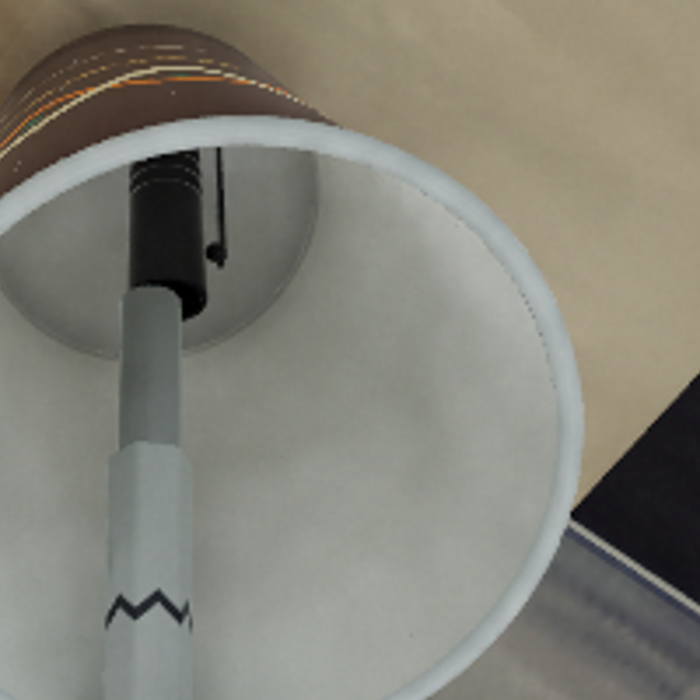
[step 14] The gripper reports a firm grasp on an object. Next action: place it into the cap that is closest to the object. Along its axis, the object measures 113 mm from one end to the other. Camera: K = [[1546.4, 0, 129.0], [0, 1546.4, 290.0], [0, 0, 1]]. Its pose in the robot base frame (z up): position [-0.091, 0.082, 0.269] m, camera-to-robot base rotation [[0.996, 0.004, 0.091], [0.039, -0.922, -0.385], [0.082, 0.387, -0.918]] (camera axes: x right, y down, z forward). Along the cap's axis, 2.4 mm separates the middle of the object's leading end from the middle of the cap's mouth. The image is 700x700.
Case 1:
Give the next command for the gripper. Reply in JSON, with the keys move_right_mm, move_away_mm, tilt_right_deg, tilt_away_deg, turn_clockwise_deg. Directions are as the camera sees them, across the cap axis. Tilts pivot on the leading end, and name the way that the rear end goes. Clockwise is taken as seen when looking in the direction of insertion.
{"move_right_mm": 2.5, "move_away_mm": 3.1, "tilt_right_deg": 1, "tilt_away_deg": 0, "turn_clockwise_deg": 0}
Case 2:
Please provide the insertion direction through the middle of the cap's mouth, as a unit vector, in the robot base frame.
[0.05, 0.53, -0.85]
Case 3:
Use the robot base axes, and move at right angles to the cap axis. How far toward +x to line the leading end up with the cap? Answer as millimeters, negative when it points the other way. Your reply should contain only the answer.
2.8
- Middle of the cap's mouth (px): [167, 301]
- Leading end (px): [150, 302]
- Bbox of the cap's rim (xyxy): [133, 281, 201, 320]
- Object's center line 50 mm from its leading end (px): [148, 618]
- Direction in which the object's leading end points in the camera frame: [0.01, -0.82, 0.58]
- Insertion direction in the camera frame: [0.00, -0.82, 0.58]
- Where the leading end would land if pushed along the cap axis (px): [150, 290]
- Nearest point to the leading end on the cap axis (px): [167, 314]
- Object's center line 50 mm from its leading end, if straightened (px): [153, 618]
